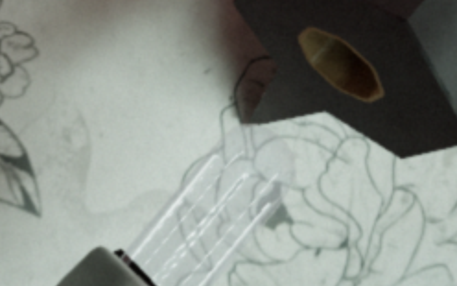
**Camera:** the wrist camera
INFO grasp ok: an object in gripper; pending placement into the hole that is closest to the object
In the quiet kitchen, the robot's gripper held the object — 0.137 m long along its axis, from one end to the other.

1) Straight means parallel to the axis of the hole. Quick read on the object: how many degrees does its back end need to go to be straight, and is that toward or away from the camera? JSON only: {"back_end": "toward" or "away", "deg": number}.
{"back_end": "toward", "deg": 12}

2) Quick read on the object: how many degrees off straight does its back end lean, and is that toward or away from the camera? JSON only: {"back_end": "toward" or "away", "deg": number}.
{"back_end": "away", "deg": 12}

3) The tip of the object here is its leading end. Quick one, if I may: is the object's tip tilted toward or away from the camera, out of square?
Toward

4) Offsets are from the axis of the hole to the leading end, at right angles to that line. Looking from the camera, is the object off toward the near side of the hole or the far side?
Far side

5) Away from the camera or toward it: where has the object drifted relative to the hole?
Away from it
